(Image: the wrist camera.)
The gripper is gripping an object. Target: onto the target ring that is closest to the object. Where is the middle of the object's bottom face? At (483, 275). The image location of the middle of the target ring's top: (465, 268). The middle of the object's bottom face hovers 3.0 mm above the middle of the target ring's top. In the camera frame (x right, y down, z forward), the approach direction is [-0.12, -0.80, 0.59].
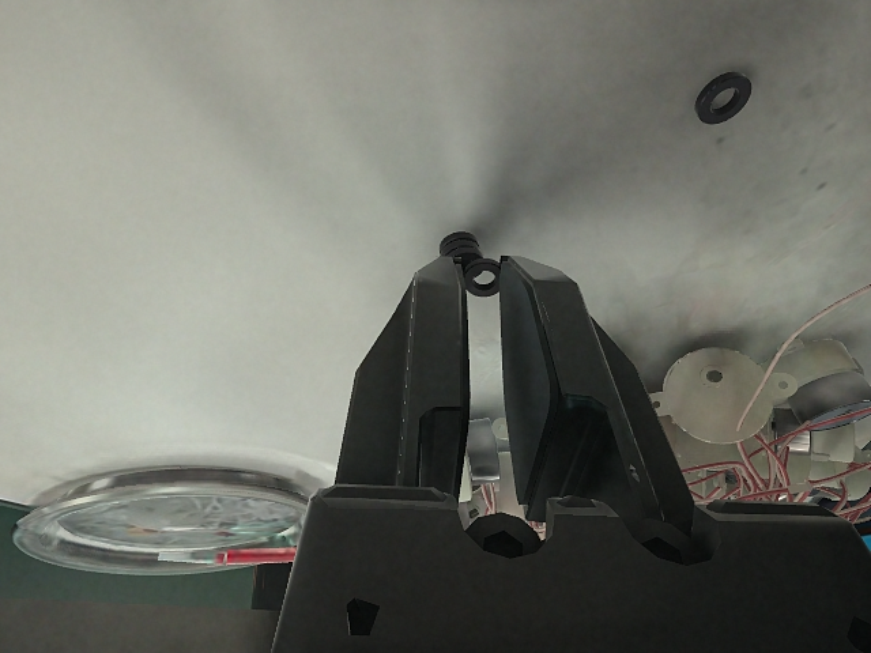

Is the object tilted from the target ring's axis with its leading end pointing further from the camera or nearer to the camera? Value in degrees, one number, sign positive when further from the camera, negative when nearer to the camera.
+15

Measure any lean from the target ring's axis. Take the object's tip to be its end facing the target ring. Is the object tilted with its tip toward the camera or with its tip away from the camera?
It's tilted 15° with its tip away from the camera.

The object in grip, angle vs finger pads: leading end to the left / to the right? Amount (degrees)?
Can't tell exactly from this view: probably between 11 degrees left and 23 degrees right. A closer look or another angle would help.
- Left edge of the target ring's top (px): (444, 273)
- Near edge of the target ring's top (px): (461, 254)
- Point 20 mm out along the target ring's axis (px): (480, 339)
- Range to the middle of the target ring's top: 11.3 cm
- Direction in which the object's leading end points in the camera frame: [0.03, -0.65, 0.76]
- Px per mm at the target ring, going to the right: 4.4
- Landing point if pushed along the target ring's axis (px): (481, 265)
